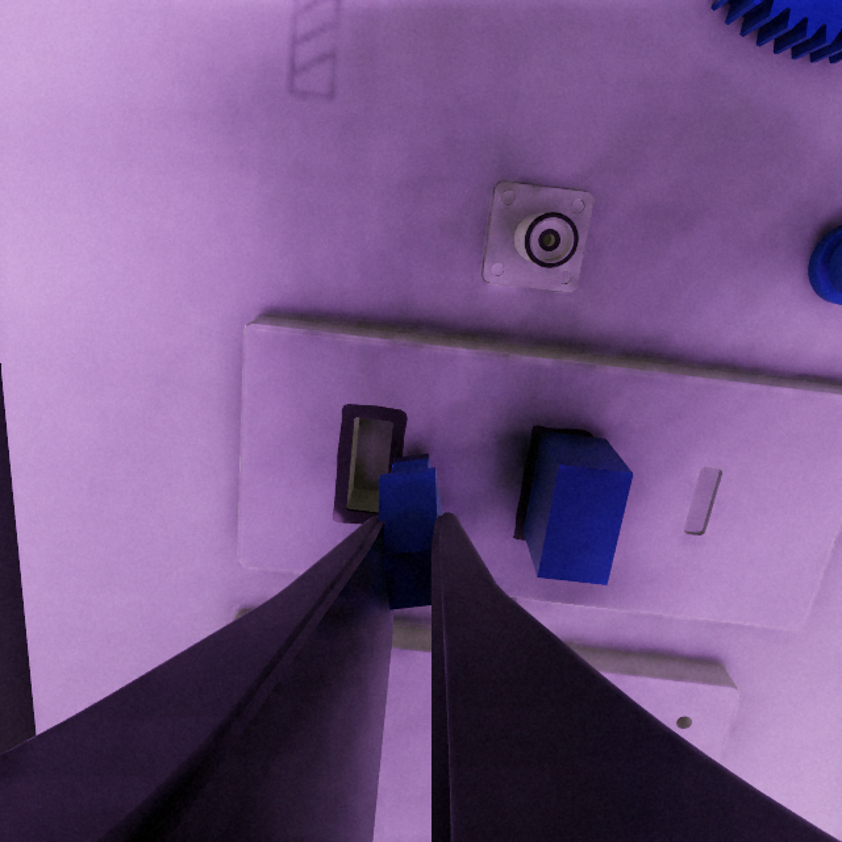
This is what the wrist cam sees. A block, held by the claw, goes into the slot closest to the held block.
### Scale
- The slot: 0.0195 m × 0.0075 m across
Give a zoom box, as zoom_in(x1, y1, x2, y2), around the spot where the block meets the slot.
zoom_in(300, 330, 610, 640)
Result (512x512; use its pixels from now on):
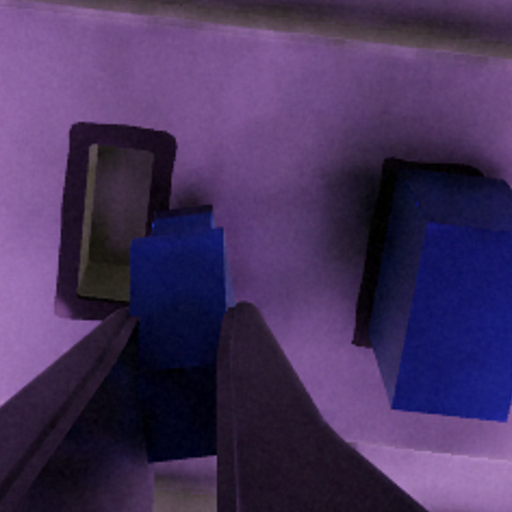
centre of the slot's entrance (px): [114, 226]
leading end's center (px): [196, 281]
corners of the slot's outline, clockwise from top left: [88, 142], [155, 150], [138, 306], [75, 298]
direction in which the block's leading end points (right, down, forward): [0.03, -0.34, 0.94]
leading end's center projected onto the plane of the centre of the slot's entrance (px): [197, 272]
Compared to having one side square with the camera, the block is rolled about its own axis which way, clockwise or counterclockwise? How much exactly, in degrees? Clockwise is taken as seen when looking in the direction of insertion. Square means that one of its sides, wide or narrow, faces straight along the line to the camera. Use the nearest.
counterclockwise, 12.6°
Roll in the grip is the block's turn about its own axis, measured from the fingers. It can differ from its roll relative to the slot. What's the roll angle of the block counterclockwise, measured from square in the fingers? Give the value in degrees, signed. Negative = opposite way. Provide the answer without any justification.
4.2
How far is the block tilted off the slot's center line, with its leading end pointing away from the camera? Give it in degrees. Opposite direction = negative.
-2.3
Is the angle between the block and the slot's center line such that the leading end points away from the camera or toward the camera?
toward
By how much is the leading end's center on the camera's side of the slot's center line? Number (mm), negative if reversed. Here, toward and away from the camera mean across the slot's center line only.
-3.9
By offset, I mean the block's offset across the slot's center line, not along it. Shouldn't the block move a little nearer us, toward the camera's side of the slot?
Yes
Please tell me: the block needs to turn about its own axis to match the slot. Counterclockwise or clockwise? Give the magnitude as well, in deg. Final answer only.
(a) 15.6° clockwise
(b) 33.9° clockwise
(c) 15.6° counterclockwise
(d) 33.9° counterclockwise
a
